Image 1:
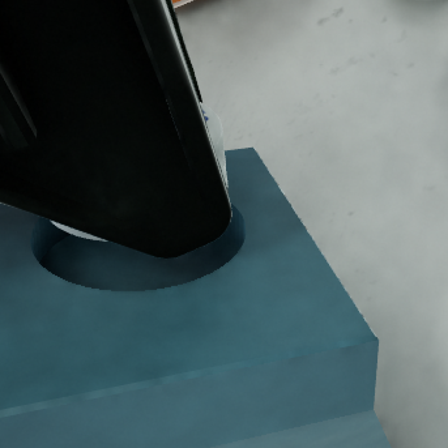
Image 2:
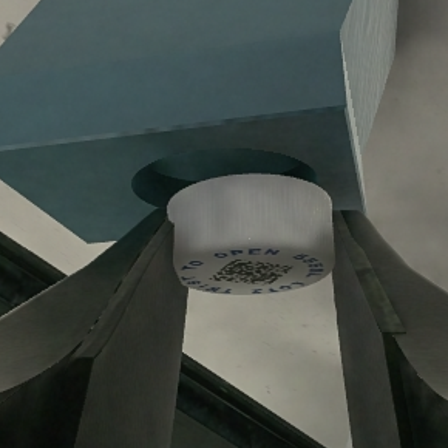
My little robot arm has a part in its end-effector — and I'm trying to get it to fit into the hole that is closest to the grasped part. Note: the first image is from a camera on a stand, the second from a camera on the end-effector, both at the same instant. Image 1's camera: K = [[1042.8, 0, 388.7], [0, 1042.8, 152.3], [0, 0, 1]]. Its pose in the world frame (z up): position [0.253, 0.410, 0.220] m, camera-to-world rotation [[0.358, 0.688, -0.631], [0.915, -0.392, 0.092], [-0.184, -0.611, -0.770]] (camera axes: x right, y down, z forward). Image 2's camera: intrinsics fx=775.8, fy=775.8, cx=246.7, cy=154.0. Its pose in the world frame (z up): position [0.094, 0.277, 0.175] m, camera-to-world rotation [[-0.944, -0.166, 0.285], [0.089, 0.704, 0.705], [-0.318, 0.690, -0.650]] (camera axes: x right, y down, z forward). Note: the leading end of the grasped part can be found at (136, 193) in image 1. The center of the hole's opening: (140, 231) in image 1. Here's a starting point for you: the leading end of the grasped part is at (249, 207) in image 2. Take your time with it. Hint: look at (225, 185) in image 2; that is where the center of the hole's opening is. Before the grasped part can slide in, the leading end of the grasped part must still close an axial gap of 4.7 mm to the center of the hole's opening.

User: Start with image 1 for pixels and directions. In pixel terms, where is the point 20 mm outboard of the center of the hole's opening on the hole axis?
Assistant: (135, 122)
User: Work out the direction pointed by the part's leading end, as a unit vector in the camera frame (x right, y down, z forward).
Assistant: [-0.02, 0.88, 0.47]
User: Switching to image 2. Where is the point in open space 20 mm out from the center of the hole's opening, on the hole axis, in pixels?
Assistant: (227, 291)
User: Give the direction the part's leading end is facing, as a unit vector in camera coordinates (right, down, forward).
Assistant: [-0.03, -0.90, 0.44]
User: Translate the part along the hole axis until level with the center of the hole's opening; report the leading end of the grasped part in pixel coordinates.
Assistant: (248, 184)
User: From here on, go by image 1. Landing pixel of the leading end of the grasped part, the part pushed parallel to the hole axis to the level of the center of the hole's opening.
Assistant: (138, 217)
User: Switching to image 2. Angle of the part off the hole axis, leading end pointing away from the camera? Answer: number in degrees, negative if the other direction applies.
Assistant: 3
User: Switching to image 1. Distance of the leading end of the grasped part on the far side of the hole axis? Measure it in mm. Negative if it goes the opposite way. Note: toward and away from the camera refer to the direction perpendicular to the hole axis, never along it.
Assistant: 4
